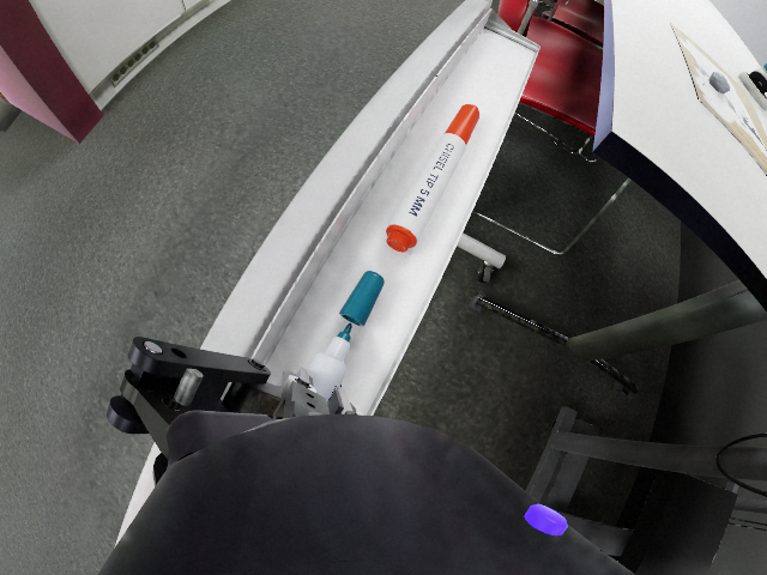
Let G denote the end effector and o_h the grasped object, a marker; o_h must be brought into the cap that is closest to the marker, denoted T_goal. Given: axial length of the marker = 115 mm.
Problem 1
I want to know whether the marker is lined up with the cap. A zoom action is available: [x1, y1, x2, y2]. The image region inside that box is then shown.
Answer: [280, 270, 400, 390]
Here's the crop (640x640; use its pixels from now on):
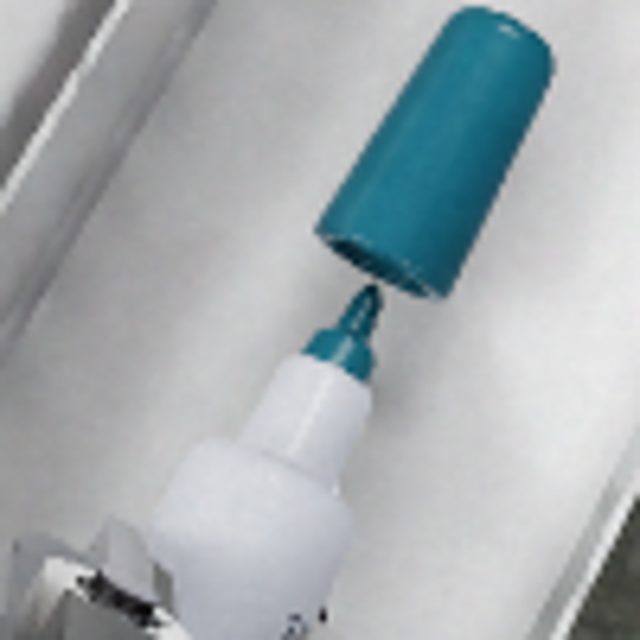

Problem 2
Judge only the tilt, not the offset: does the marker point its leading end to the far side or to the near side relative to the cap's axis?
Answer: far side

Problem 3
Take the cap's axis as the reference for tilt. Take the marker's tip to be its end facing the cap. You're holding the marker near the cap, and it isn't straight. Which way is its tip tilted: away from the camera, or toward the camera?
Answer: away

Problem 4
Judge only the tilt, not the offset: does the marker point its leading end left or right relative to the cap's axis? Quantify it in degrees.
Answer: left, 2 degrees

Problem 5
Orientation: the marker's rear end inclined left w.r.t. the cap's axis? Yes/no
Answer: no

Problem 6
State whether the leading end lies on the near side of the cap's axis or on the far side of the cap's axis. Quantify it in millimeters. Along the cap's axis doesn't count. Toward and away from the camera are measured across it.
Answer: Hard to tell from this view: somewhere between 14 mm to the near side and 4 mm to the far side. I'd look again from closer, or from another side.
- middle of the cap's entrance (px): (378, 268)
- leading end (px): (378, 281)
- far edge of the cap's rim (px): (374, 275)
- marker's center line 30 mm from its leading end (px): (253, 530)
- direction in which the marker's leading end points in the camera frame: [0.37, -0.78, 0.50]
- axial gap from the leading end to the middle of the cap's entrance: 1 mm
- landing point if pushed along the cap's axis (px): (383, 271)
